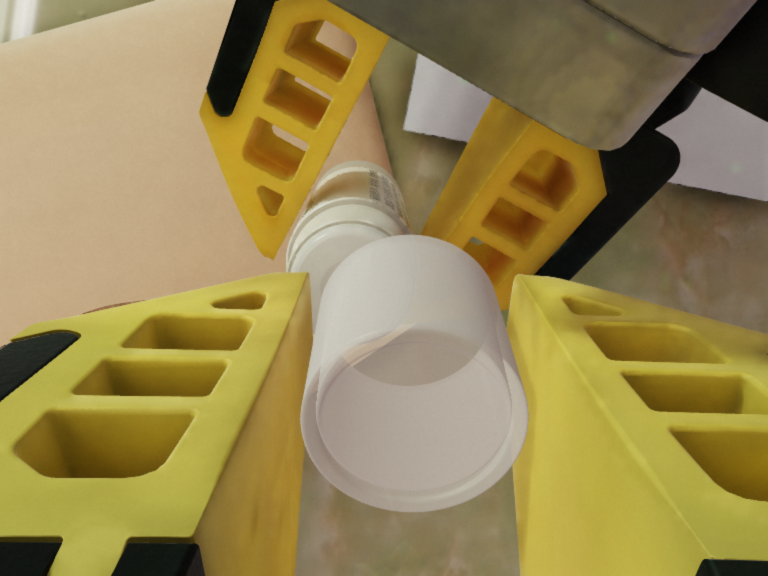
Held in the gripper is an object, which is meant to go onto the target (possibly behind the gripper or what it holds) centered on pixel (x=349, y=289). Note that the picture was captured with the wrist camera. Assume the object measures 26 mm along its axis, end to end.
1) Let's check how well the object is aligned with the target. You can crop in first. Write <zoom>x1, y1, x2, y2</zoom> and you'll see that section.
<zoom>240, 160, 630, 550</zoom>
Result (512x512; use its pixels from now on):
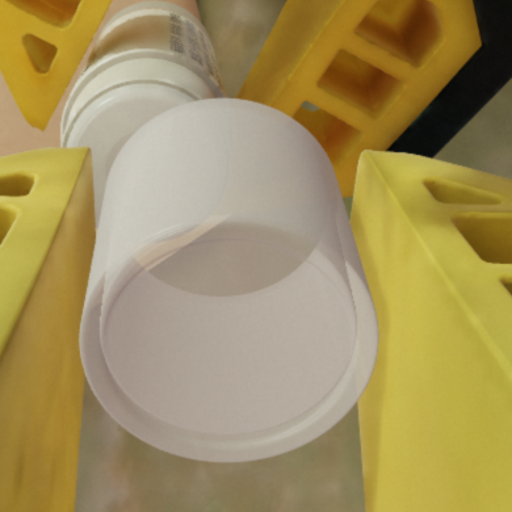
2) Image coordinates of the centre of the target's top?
[143, 169]
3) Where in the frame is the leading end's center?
[221, 204]
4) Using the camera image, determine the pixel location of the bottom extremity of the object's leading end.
[220, 303]
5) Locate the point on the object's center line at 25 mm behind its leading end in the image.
[228, 341]
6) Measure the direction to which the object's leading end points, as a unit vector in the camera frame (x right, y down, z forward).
[0.00, -0.44, 0.90]
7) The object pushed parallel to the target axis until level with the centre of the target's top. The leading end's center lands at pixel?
[216, 161]
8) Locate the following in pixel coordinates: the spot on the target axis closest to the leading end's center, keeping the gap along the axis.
[136, 214]
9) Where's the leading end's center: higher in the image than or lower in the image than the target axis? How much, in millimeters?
Higher, 1 mm
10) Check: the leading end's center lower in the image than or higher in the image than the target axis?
Higher
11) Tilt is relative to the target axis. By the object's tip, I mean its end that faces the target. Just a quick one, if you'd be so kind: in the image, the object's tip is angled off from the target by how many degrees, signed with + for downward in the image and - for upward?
-11.2°
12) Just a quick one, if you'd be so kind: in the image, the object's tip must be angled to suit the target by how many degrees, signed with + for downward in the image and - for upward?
+11.2°
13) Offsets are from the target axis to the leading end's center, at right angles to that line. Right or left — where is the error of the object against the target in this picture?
Right
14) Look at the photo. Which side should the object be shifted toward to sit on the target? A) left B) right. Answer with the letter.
A
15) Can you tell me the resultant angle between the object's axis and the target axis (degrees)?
11.2 degrees
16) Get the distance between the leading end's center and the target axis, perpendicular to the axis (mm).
9 mm
